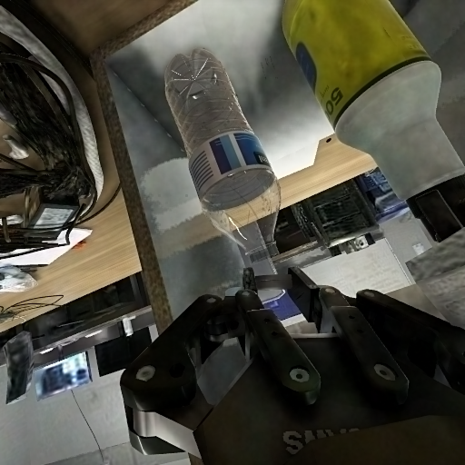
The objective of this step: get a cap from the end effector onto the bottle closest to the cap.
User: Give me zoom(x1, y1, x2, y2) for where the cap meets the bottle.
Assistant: zoom(220, 220, 320, 320)
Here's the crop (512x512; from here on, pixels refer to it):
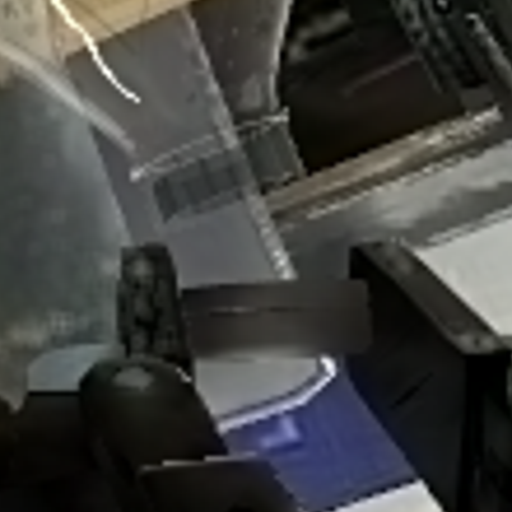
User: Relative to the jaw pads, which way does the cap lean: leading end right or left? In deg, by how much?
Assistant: 1° left
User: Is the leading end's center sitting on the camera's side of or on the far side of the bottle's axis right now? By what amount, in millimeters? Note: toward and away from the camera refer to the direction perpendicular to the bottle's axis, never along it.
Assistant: Can't tell exactly from this view: somewhere between 27.0 mm to the camera's side and 2.0 mm to the far side. I'd look again from closer, or from another side.
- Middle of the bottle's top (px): (229, 198)
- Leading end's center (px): (267, 285)
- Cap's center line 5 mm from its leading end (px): (271, 322)
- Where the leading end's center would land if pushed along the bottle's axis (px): (229, 188)
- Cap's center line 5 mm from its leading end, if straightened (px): (281, 320)
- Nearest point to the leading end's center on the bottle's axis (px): (264, 288)
